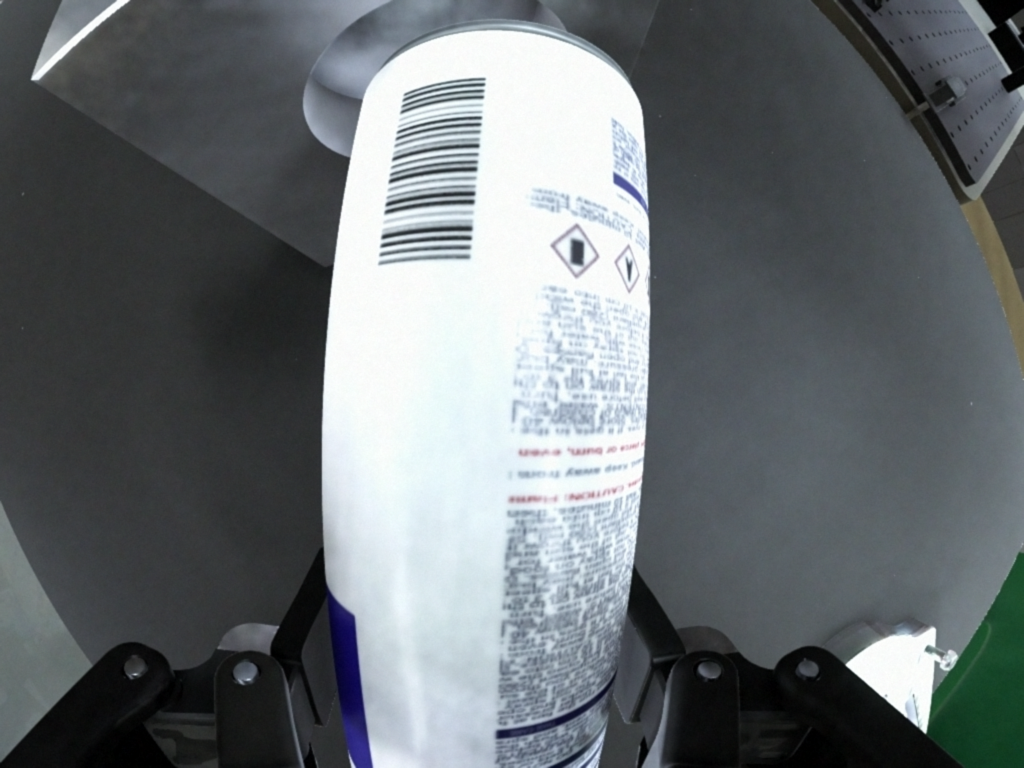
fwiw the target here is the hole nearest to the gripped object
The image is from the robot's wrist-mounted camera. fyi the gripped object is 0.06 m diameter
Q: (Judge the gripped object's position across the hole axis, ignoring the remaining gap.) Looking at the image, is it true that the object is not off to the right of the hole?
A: No
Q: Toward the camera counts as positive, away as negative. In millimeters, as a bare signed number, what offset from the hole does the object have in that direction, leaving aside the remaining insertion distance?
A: -2
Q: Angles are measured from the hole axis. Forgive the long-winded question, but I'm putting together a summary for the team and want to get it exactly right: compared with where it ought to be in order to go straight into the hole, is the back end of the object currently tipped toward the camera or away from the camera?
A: Toward
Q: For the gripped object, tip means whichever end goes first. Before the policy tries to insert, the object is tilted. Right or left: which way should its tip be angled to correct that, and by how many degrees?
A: Left, 20 degrees
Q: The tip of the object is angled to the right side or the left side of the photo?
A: It is angled to the right side.
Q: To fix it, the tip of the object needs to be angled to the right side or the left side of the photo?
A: It needs to be angled to the left side.
